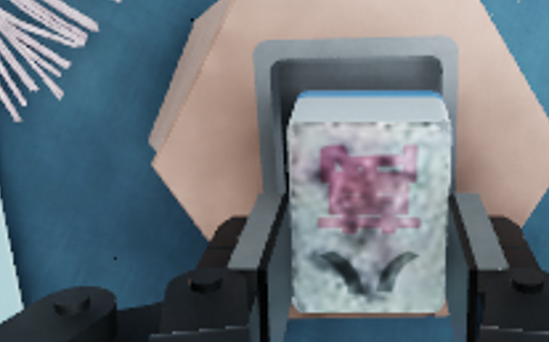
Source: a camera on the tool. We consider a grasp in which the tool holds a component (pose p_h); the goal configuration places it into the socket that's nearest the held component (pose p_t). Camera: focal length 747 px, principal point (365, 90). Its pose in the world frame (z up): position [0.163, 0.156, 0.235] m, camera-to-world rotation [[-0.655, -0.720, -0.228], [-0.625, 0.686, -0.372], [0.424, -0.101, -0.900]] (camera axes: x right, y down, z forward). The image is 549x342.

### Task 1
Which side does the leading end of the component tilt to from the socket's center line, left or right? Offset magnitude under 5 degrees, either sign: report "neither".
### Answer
neither
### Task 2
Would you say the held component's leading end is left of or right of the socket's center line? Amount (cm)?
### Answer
0.27 cm right
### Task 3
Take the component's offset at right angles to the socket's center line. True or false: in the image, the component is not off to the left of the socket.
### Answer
True
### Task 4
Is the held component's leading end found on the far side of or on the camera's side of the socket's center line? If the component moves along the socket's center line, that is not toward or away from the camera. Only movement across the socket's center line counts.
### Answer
Far side
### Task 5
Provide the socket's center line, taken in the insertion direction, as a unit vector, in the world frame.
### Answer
[-0.02, -0.57, -0.82]
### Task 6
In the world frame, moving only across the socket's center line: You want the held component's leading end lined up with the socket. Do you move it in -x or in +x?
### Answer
+x
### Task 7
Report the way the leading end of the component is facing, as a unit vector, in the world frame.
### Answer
[-0.02, -0.56, -0.83]
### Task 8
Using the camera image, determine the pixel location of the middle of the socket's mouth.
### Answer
(358, 161)
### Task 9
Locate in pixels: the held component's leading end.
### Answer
(369, 180)
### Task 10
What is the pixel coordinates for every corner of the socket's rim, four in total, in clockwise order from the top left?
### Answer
(268, 59), (442, 55), (442, 255), (282, 258)
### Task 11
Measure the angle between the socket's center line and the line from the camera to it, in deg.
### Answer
22
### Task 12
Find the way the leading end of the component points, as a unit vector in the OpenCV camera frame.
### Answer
[0.01, -0.28, 0.96]
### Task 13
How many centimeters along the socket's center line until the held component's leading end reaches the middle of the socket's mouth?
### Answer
0.03 cm
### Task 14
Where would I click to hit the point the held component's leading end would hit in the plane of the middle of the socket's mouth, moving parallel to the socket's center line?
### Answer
(369, 179)
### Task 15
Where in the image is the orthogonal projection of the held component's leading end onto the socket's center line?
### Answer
(358, 161)
